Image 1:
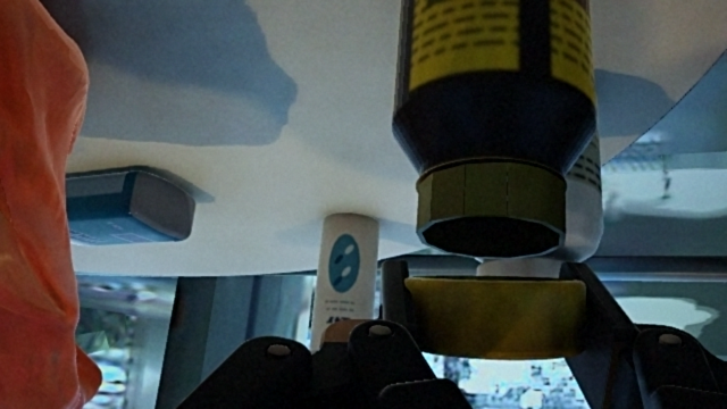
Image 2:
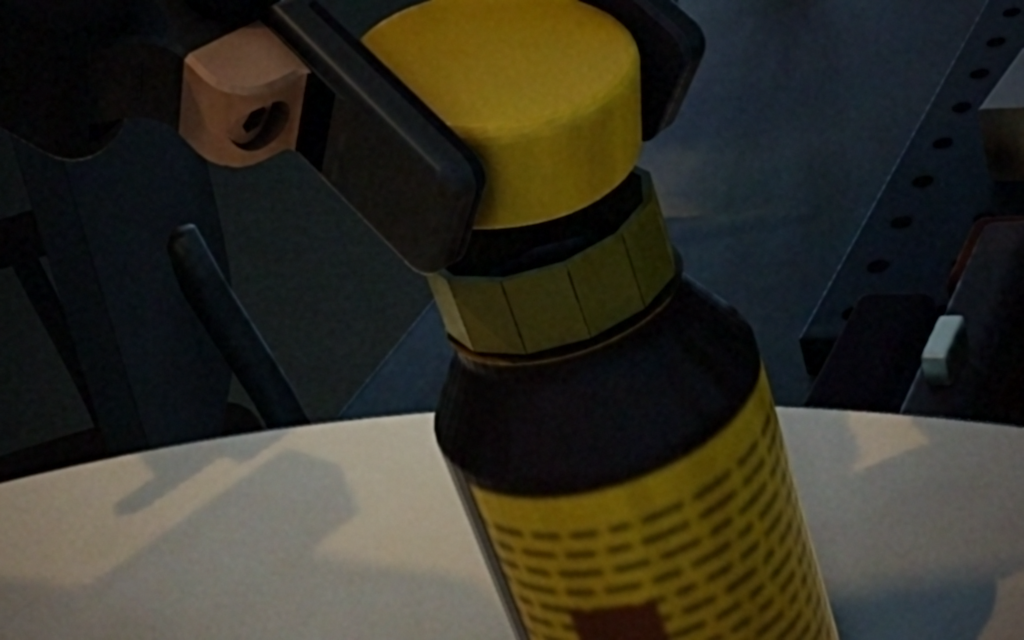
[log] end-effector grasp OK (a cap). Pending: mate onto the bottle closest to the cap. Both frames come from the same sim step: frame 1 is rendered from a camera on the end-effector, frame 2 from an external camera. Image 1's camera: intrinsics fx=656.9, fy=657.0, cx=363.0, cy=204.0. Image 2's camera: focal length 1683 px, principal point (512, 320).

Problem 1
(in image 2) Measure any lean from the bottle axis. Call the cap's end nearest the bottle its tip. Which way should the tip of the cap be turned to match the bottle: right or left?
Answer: Right
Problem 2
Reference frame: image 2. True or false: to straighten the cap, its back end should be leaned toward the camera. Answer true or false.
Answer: false
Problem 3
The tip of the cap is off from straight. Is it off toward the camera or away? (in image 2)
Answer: away
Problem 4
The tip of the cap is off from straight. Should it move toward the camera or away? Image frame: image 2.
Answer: toward
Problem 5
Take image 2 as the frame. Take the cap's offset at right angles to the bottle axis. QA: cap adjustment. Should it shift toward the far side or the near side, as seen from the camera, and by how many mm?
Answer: Near side, 3 mm
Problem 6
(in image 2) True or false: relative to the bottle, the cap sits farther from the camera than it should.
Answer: True
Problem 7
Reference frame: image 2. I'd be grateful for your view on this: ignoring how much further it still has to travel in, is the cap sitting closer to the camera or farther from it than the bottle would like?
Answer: farther
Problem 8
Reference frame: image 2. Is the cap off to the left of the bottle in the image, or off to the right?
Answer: It's off to the left.
